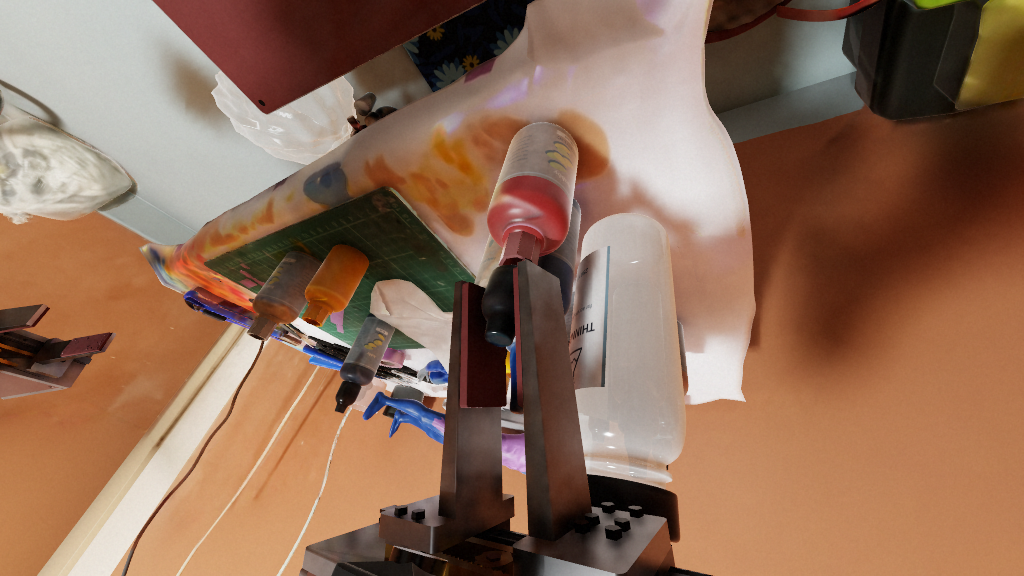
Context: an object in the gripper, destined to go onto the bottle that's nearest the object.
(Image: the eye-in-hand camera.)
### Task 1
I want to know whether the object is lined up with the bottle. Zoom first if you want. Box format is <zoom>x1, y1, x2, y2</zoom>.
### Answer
<zoom>450, 220, 600, 370</zoom>
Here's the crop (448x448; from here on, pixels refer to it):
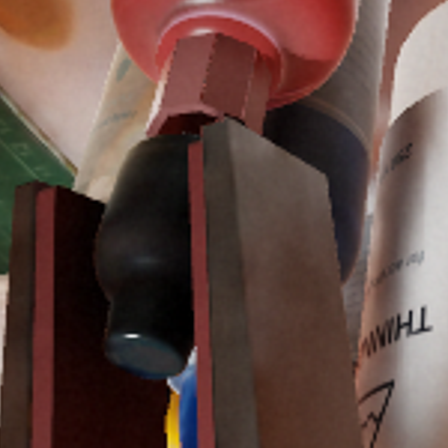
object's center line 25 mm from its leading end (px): (148,350)
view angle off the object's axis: 50.8 degrees
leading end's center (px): (193,183)
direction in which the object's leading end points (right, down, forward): [0.20, -0.76, 0.61]
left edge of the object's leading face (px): (120,165)
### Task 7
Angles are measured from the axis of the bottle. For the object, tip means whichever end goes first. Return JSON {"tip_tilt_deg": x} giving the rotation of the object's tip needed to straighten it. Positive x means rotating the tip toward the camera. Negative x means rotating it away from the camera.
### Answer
{"tip_tilt_deg": 4.9}
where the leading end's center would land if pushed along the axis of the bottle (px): (201,149)
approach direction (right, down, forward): [0.19, -0.82, 0.54]
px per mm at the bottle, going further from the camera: 4.6
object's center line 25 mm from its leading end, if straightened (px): (151,360)
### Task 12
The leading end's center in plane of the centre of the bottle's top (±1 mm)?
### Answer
no
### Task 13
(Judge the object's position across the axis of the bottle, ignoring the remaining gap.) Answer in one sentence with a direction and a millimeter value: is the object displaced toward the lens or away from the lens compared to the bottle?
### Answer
It is displaced 2 mm away from the lens.
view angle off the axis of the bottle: 53.2 degrees
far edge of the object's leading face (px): (182,226)
